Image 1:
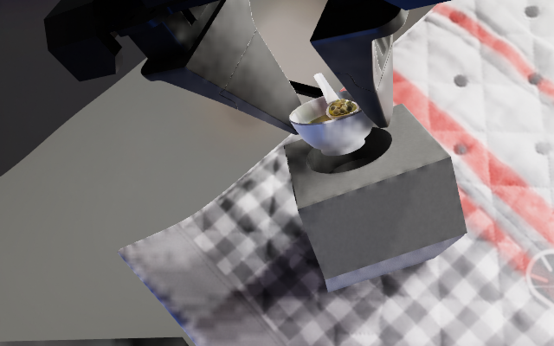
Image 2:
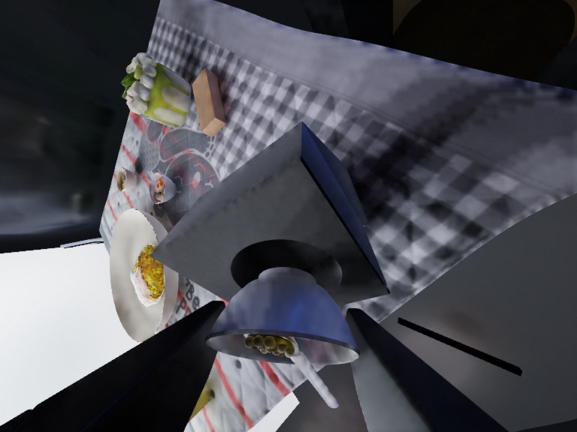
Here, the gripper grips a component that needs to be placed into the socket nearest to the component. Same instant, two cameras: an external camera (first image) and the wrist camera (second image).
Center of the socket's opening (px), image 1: (348, 148)
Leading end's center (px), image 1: (342, 146)
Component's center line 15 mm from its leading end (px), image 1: (335, 116)
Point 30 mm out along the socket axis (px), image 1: (329, 91)
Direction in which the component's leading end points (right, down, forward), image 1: [0.28, 0.88, 0.38]
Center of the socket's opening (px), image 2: (285, 278)
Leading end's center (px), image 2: (286, 282)
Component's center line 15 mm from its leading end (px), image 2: (283, 330)
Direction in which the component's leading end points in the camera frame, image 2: [0.07, -0.69, 0.72]
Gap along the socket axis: 3.0 mm
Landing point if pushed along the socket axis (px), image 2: (287, 274)
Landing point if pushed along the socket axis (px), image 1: (344, 151)
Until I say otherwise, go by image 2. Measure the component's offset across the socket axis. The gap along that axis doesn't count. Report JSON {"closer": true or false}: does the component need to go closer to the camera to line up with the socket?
{"closer": false}
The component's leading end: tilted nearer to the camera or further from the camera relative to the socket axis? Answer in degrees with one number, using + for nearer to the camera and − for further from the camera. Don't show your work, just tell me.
6
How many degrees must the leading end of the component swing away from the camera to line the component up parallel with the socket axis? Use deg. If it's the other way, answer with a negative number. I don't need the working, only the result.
6
